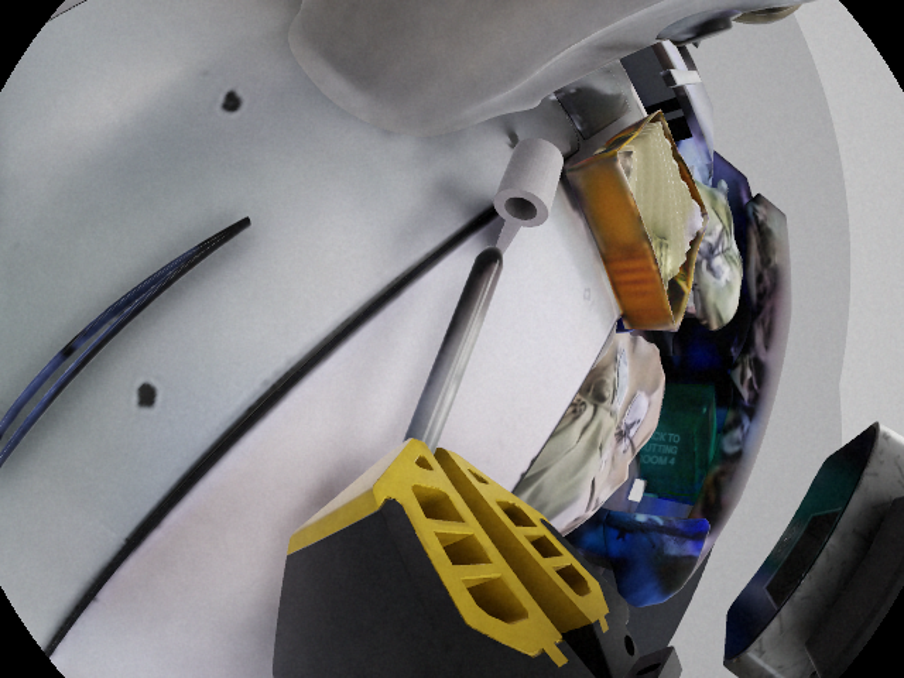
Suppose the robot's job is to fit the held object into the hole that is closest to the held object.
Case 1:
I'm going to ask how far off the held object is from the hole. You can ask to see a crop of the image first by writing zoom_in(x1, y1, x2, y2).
zoom_in(420, 190, 590, 360)
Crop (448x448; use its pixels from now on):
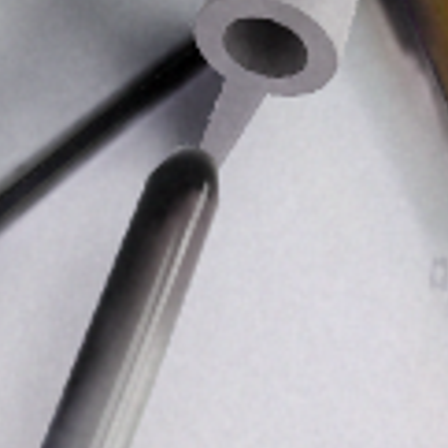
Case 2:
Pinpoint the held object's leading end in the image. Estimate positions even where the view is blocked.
(194, 159)
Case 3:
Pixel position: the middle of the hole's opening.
(265, 48)
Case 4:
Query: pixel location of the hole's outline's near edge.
(275, 20)
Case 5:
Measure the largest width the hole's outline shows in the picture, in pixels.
89 px
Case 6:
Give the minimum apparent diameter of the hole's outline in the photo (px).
56 px
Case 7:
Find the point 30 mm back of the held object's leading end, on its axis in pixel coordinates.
(113, 376)
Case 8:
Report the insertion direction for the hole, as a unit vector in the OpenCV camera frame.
[0.34, -0.90, 0.28]
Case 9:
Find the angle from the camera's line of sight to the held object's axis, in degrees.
59°
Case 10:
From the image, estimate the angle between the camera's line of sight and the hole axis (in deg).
50°
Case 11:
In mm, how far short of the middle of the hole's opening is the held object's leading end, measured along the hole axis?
17.8 mm
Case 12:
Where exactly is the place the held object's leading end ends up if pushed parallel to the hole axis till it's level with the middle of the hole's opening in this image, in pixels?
(233, 55)
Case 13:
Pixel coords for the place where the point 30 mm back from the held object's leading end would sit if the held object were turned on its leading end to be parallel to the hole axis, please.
(114, 375)
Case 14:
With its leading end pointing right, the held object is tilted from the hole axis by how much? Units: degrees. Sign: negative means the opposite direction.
0
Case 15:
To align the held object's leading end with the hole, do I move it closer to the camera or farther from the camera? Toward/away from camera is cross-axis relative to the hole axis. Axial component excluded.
closer
